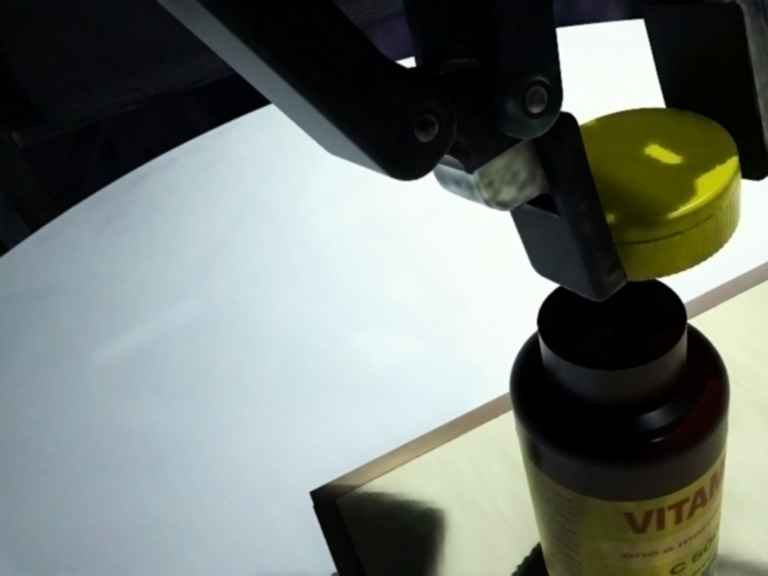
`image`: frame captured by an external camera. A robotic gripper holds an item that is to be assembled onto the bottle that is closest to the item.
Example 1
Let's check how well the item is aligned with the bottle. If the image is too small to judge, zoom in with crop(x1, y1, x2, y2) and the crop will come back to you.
crop(438, 70, 768, 400)
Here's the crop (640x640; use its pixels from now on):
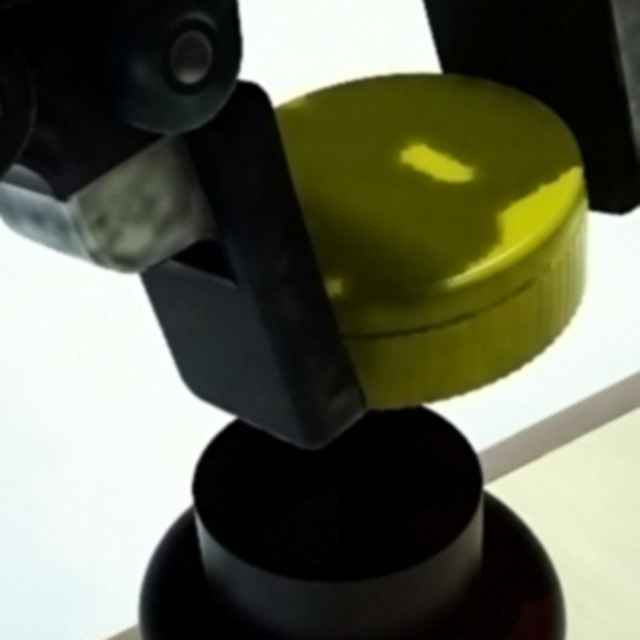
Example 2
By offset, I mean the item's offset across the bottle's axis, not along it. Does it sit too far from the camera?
Yes.
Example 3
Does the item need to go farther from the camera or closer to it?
Closer to the camera, by 10.9 mm.
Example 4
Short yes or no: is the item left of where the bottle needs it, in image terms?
No
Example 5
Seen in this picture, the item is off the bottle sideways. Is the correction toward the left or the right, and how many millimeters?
Toward the left, 6.8 mm
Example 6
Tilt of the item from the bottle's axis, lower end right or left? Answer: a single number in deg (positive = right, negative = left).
3.4
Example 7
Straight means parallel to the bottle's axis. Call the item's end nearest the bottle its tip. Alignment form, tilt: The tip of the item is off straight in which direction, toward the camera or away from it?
The tip is off straight by 4.4° away from the camera.
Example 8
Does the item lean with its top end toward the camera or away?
toward
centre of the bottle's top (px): (332, 478)
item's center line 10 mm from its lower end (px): (377, 210)
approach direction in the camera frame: [0.25, 0.74, 0.62]
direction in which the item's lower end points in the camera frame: [0.32, 0.69, 0.65]
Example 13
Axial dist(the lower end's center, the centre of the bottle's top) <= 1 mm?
no
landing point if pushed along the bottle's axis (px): (390, 413)
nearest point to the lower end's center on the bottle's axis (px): (322, 347)
